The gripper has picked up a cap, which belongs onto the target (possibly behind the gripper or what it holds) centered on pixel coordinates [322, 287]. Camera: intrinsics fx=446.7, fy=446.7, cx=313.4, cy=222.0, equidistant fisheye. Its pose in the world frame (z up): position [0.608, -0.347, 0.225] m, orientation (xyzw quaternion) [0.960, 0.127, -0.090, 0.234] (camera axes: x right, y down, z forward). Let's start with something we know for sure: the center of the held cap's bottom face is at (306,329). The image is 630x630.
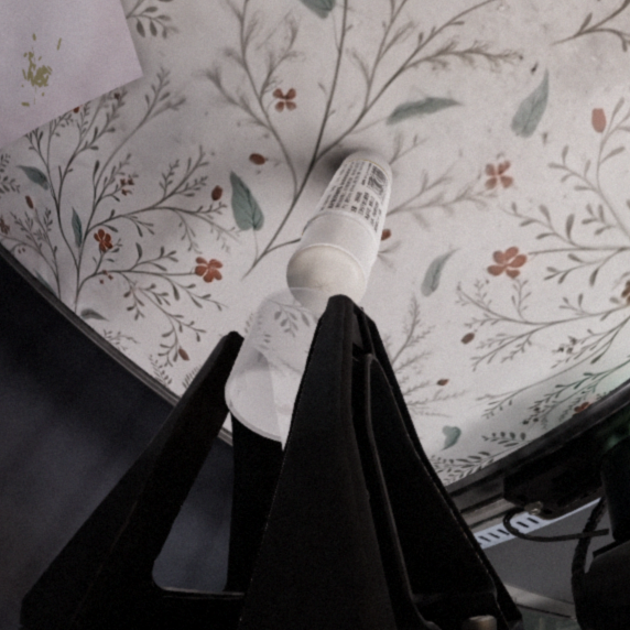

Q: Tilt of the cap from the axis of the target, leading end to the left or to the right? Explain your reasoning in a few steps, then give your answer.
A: Leading end at (306,329)
20 mm back along its center line: (288,392)
If it were straight, that would be at (283,388)
The difference has a component of 6.0 px to the right
At about 4.79 px/mm, that's 6.0 / 4.79 = 1.3 mm
Its tail end leans asin(1.3 / 20) = 4° that way, so its leading end points to the left
=> left
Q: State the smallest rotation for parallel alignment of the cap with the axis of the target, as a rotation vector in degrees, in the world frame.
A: [-2, -3, 0]
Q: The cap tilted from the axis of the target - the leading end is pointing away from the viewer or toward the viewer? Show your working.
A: If it were straight, the cap would be seen about 42° from end-on
It's seen about 44° from end-on
Its tail end leans 44 - 42 = 2° away from the viewer, so its leading end points toward the viewer
=> toward
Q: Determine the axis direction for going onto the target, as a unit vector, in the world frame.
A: [0.00, 0.00, -1.00]
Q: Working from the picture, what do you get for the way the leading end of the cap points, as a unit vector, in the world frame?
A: [-0.06, 0.04, -1.00]
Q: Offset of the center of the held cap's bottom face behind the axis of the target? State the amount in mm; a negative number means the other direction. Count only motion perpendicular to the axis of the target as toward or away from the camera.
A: -0.2
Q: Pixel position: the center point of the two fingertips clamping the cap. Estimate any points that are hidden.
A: (292,335)
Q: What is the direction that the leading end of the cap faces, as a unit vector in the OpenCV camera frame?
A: [0.18, -0.48, 0.86]
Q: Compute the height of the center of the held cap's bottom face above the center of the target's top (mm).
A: 19.1 mm
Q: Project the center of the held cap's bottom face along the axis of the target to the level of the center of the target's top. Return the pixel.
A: (323,286)
